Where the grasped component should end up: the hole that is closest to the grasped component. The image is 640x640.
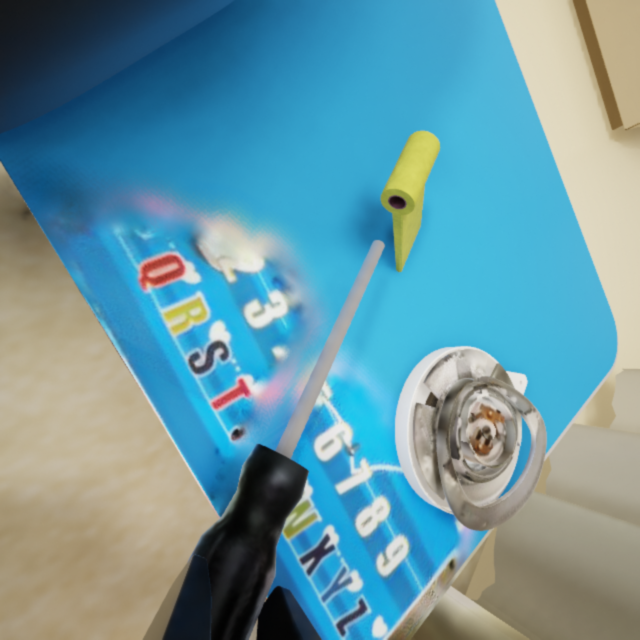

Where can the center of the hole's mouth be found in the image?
(397, 202)

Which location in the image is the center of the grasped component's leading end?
(378, 244)

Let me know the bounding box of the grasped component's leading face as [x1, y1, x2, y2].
[372, 239, 384, 248]

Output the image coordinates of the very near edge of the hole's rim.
(399, 197)

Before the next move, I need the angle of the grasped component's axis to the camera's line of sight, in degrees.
47.2 degrees

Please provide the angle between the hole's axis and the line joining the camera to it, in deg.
49.8 degrees

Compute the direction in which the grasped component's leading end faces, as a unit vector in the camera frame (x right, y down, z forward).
[0.39, -0.80, 0.46]

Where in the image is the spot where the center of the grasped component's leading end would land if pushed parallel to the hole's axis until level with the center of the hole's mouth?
(394, 209)

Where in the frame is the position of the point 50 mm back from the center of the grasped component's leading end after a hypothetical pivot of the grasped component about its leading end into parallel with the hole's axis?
(338, 333)

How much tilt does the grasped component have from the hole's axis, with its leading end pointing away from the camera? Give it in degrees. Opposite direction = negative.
9.4

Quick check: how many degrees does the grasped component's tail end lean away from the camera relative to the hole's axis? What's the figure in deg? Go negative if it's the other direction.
-9.4

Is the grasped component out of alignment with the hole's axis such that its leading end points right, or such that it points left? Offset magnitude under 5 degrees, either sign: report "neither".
neither

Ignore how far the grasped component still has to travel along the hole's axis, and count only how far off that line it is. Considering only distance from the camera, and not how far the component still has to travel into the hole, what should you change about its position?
Move it closer to the camera

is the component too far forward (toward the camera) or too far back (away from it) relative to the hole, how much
too far back, 6 mm
